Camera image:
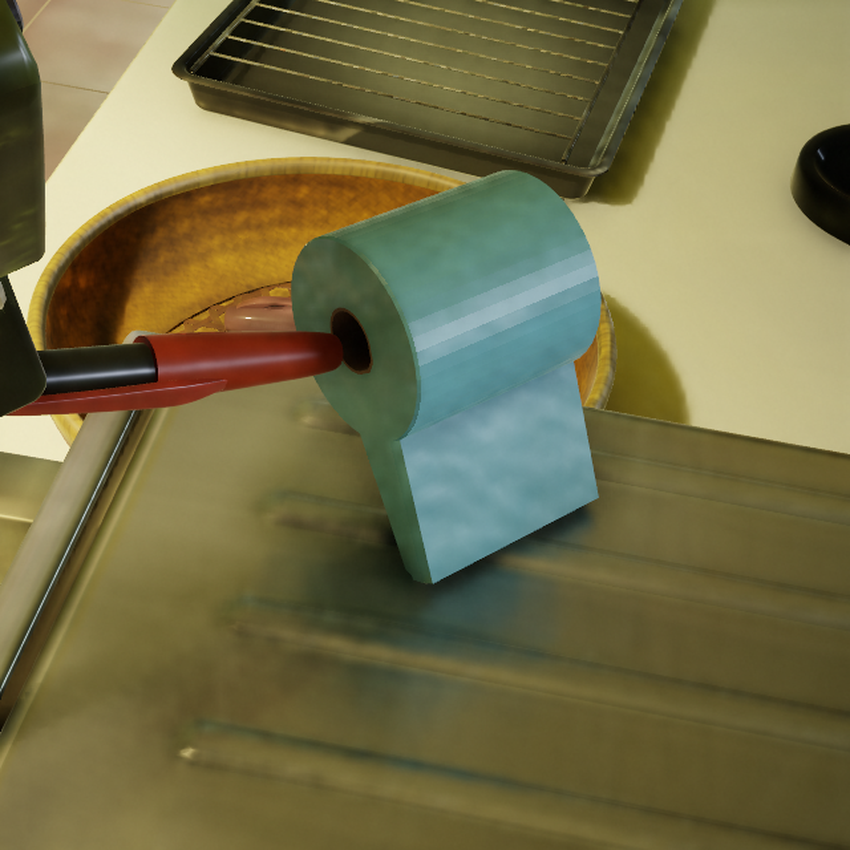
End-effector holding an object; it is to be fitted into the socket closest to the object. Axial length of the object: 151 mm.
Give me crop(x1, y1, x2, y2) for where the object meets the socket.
crop(110, 250, 420, 560)
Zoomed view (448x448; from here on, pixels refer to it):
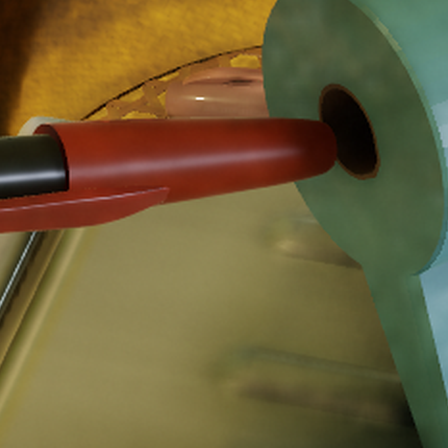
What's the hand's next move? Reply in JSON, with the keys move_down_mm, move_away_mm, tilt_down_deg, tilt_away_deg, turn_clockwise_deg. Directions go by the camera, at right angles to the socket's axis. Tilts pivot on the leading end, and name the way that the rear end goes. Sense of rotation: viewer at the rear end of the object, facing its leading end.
{"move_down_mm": -0.4, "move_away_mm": -3.0, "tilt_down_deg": 15, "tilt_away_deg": 5, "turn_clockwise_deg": 0}
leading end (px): [324, 147]
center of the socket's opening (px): [348, 133]
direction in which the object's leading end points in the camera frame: [0.82, -0.10, 0.57]
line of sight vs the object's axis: 58°
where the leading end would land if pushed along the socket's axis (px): [339, 140]
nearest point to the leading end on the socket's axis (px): [333, 139]
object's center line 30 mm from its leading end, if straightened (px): [113, 232]
